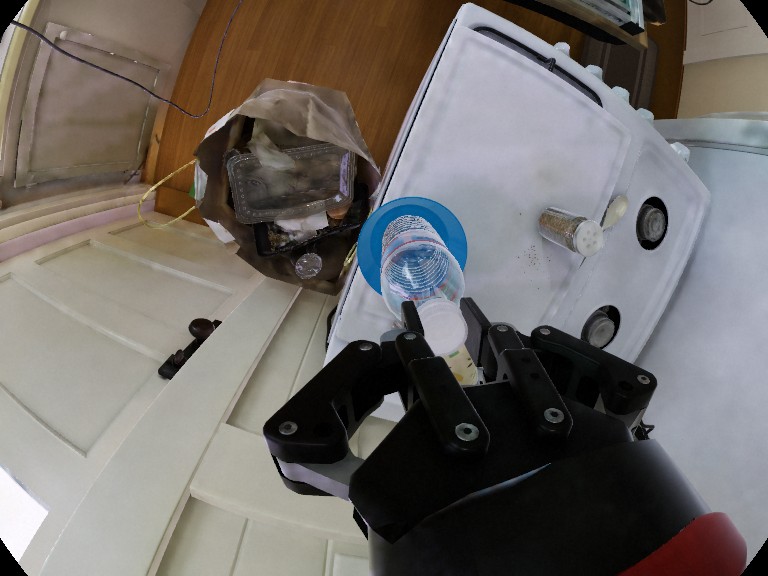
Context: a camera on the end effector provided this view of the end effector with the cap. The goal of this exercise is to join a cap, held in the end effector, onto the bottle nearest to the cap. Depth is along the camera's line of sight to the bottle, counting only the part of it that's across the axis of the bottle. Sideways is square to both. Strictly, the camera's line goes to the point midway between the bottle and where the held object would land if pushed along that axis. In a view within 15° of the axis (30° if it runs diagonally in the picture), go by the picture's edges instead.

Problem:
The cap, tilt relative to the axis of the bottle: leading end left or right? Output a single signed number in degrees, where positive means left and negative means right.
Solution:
2
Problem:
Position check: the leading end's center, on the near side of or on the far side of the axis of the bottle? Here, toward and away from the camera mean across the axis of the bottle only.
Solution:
Near side
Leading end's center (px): [437, 322]
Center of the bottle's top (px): [432, 314]
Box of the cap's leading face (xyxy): [411, 298, 462, 344]
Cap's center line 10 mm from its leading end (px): [441, 331]
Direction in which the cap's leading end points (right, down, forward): [-0.04, -0.36, 0.93]
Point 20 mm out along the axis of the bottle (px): [437, 330]
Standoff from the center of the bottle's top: 20.5 mm
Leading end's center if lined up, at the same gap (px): [437, 330]
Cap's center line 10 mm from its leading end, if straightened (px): [440, 331]
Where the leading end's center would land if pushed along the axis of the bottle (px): [431, 306]
